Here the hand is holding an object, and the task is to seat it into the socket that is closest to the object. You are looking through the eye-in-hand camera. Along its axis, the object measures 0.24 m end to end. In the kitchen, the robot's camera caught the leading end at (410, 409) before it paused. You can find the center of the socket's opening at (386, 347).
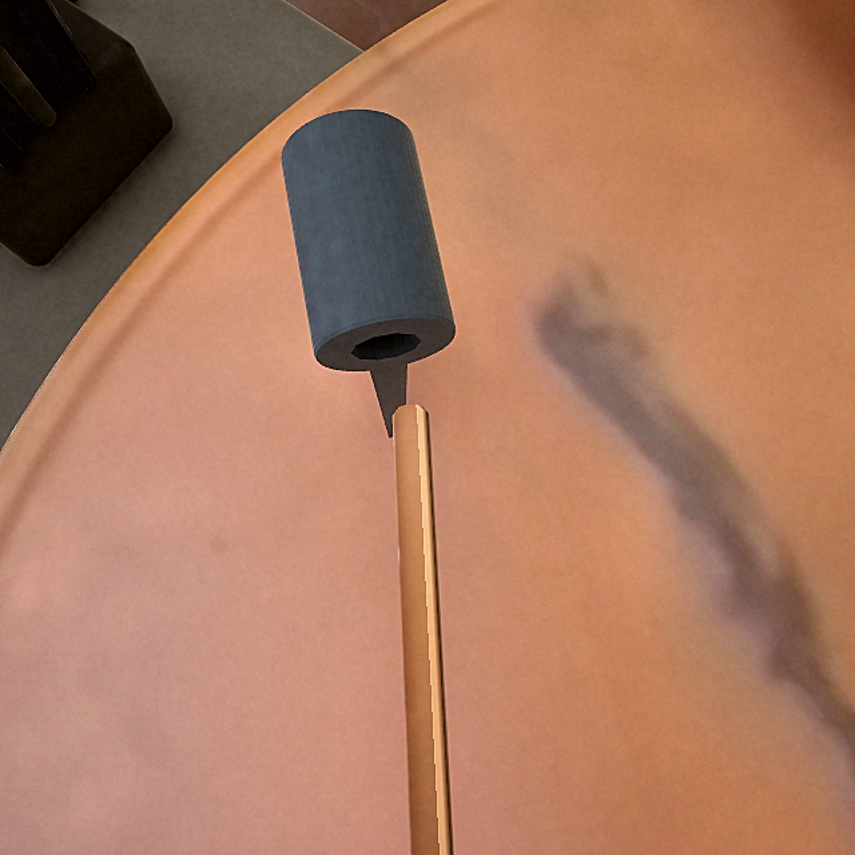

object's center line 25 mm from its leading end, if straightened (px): (442, 570)

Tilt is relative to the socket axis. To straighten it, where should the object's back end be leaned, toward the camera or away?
It should be leaned away from the camera.
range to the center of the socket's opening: 9.9 cm

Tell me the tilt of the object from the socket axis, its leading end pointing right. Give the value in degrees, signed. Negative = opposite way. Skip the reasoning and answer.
8

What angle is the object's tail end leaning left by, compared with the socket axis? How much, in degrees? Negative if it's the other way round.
8

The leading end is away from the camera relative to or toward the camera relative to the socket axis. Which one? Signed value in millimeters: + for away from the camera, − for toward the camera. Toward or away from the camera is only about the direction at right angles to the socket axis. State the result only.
7

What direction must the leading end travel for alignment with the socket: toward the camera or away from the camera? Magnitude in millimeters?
toward, 7 mm
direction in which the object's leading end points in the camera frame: [-0.05, -0.95, 0.32]

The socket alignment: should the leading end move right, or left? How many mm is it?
left, 2 mm
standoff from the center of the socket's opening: 8 mm
